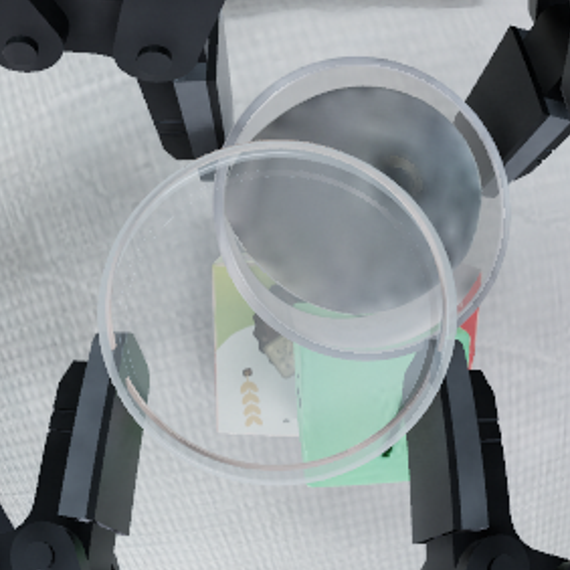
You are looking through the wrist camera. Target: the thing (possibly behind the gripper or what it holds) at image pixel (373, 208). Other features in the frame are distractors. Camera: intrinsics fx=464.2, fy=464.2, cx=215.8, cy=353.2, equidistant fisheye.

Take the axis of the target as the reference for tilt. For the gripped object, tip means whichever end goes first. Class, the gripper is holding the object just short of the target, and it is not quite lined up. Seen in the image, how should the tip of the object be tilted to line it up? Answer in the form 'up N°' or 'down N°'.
down 4°
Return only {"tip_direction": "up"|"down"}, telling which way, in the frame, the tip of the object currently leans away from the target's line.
{"tip_direction": "up"}
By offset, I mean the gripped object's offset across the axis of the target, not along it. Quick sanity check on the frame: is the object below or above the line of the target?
Below
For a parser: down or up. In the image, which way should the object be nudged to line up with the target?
up
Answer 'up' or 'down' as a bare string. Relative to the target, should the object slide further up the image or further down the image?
up
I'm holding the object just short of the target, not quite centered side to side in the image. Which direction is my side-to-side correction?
Rightward.
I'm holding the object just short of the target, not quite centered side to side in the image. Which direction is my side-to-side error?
Leftward.
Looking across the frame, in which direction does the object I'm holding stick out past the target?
To the left.
